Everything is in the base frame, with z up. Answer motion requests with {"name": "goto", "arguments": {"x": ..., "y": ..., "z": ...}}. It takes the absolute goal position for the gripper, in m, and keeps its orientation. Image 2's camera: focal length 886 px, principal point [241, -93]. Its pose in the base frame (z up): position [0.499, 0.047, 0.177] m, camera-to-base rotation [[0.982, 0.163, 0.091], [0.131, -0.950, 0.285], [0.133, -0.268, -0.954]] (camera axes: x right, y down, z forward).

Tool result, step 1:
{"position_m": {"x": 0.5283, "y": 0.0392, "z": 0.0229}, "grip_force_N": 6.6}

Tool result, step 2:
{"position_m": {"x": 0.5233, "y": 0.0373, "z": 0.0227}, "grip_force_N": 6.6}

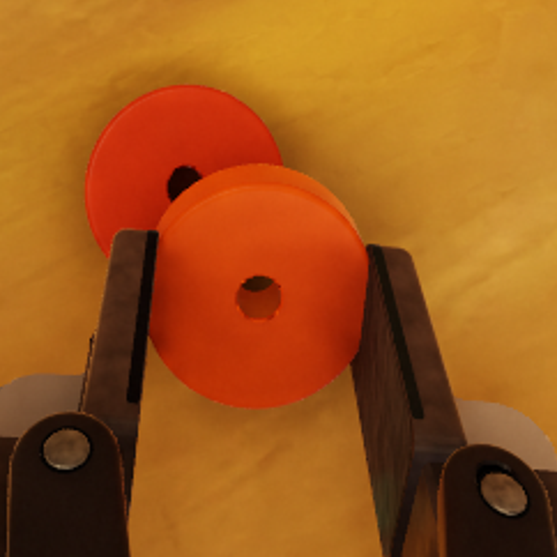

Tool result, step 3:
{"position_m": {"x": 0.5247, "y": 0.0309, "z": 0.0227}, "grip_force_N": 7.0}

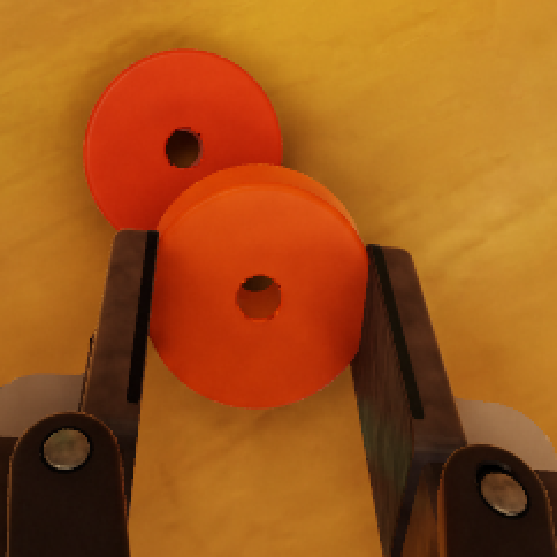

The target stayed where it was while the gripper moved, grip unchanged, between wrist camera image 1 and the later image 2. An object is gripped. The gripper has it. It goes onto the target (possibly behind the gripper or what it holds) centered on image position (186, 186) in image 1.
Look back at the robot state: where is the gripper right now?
{"x": 0.5247, "y": 0.0309, "z": 0.0227}

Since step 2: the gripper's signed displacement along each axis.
{"x": 0.0014, "y": -0.0064, "z": 0.0000}

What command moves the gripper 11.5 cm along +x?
{"name": "goto", "arguments": {"x": 0.6397, "y": 0.0309, "z": 0.0227}}
